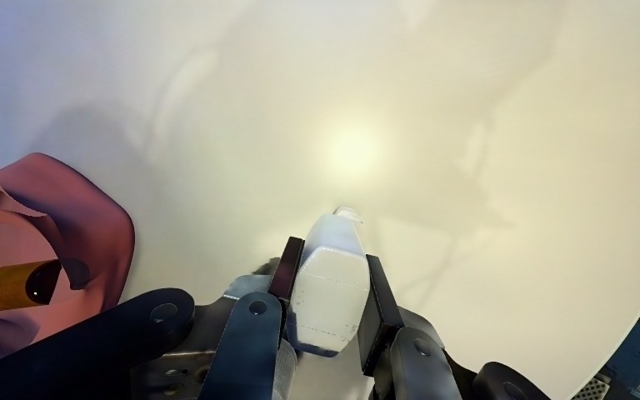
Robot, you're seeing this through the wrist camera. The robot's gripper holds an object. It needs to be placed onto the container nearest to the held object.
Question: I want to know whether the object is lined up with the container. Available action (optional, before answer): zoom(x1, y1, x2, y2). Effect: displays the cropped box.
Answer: zoom(250, 140, 410, 300)
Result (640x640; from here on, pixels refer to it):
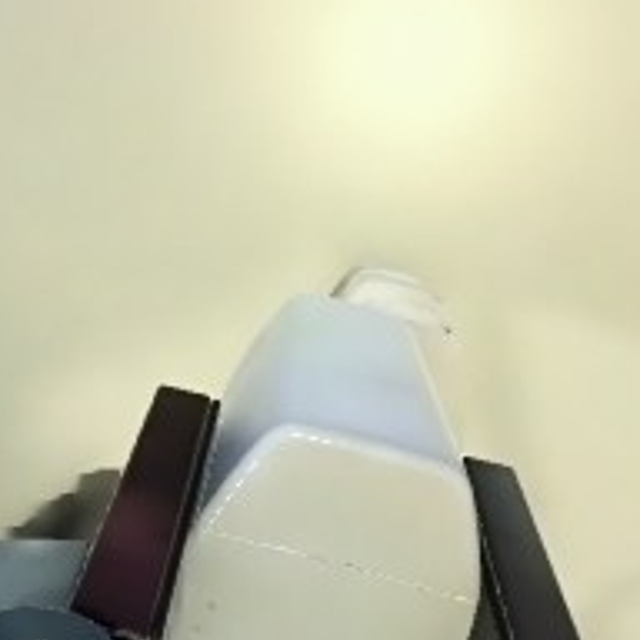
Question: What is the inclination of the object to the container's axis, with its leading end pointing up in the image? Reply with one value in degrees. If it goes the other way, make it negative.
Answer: 10
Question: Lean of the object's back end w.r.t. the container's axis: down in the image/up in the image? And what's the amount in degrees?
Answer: down, 10°
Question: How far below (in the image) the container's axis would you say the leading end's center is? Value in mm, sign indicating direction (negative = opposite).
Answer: -3
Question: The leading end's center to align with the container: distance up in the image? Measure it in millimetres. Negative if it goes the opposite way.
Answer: -3
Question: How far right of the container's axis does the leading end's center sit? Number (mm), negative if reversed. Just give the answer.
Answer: -11
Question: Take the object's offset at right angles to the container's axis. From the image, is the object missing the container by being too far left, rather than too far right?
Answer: Yes
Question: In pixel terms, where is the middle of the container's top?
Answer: (384, 440)
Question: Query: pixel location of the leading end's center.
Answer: (311, 447)
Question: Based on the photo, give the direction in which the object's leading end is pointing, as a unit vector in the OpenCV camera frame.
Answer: [0.05, -0.21, 0.98]
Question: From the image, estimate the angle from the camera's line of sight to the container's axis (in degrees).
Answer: 16°
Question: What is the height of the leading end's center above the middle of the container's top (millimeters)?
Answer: 16 mm
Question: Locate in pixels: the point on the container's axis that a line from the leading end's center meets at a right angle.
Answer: (390, 470)
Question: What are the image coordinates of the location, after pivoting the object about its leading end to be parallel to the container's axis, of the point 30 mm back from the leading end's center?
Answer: (302, 526)
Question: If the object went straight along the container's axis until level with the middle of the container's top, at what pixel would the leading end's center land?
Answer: (315, 420)
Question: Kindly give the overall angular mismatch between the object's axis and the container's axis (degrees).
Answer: 10°
